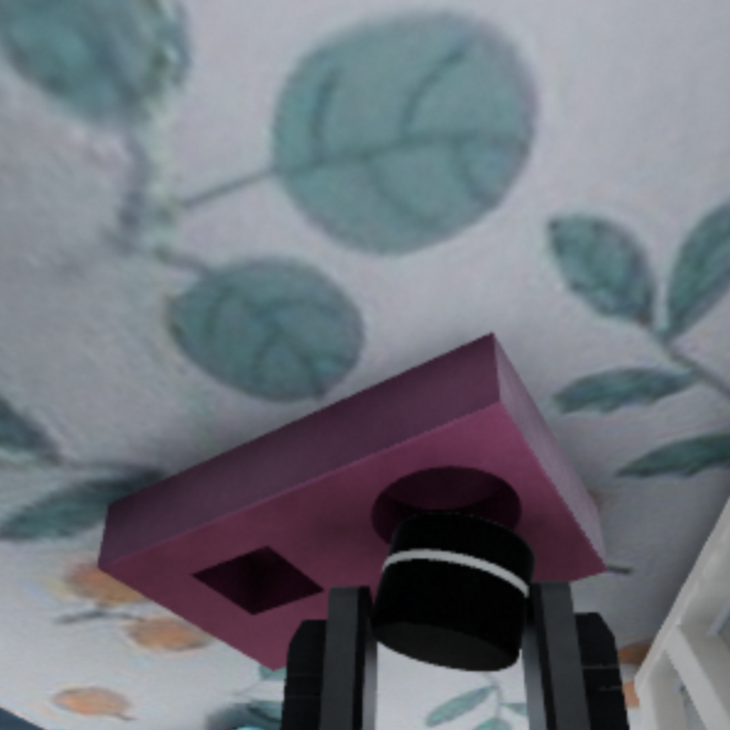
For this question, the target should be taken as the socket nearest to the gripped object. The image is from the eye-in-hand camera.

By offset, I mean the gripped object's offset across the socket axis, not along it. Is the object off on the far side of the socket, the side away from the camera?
No

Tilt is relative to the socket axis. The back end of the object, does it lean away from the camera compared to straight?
Yes

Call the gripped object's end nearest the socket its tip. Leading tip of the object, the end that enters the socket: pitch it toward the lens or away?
Away

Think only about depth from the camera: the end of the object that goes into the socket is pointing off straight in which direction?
Toward the camera

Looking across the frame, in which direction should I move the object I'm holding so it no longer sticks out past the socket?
To the left.

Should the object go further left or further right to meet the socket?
left

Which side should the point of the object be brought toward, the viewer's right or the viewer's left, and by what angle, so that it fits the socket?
The viewer's left, 16°

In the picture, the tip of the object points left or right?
right
